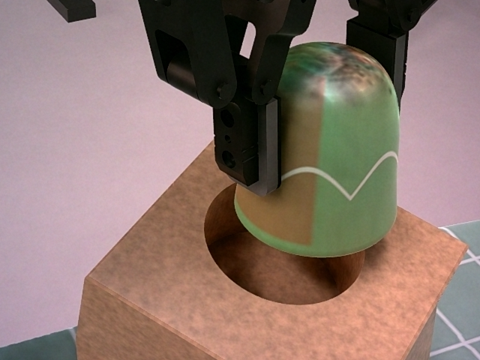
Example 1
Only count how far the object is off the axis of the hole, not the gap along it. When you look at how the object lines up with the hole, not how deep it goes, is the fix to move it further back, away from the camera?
No
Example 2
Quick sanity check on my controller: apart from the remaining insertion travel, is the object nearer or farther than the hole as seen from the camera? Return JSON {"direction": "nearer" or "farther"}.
{"direction": "farther"}
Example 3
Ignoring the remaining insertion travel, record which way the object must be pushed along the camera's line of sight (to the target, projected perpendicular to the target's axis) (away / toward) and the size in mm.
Toward, 12.0 mm
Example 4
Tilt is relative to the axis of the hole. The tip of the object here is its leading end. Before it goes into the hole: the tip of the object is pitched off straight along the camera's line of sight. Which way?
Toward the lens
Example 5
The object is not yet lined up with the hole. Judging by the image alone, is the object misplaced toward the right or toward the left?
Toward the right
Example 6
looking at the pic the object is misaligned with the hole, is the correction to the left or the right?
to the left
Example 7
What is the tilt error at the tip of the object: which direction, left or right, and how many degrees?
Right, 13°
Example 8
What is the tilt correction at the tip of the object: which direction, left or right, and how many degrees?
Left, 13°
